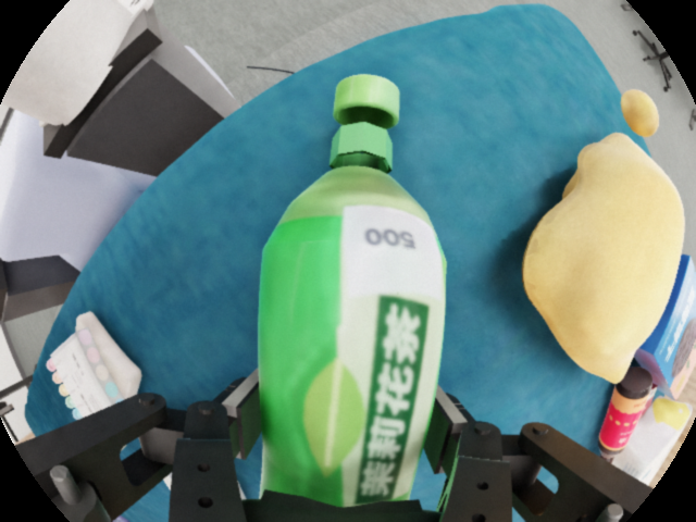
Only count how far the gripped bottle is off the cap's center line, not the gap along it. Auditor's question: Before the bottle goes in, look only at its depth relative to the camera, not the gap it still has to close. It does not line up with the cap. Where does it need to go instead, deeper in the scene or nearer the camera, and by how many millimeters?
Deeper in the scene, 5.7 mm

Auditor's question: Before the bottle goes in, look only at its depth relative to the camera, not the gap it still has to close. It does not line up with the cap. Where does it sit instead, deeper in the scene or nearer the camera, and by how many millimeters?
Nearer the camera, 5.7 mm

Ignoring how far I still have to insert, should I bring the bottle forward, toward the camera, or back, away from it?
I should bring it back.

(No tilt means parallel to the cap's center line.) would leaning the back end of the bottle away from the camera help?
yes
